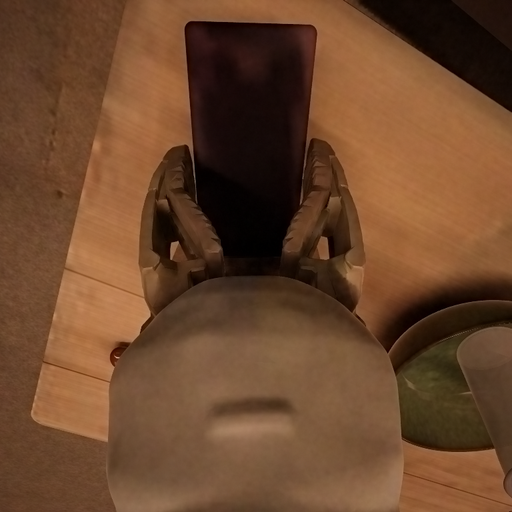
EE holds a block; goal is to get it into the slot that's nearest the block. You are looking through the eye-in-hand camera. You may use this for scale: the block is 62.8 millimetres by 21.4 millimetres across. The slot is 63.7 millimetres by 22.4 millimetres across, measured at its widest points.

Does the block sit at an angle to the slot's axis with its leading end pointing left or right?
Left
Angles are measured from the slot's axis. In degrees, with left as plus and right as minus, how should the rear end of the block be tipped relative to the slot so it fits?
+3°
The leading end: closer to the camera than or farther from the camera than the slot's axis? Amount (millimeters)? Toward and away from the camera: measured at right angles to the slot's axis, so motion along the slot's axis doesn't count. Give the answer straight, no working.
Closer, 4.8 mm
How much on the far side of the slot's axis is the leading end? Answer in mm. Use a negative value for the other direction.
-4.8
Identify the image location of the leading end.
(248, 250)
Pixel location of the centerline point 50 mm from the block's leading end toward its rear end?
(249, 180)
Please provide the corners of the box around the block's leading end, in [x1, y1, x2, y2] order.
[201, 241, 293, 258]
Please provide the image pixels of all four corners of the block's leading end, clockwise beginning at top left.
(205, 241), (290, 243), (293, 258), (201, 256)
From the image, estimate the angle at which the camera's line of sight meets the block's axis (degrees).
58°
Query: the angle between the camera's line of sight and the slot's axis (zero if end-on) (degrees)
58°
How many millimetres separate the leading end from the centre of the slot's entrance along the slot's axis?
2.3 mm
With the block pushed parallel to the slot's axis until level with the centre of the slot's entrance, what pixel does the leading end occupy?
(248, 252)
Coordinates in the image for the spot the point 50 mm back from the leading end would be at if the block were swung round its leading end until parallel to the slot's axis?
(244, 180)
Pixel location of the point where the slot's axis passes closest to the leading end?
(251, 246)
